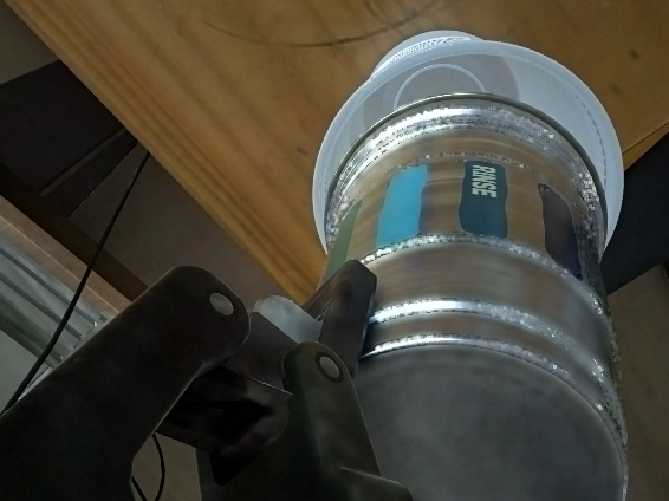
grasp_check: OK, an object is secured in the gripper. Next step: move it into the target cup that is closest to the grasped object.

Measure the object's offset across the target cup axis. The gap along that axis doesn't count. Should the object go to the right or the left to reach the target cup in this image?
The right
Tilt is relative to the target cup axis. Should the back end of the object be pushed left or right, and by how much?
Right, 6°
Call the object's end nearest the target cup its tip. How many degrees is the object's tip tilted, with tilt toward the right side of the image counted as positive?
6°
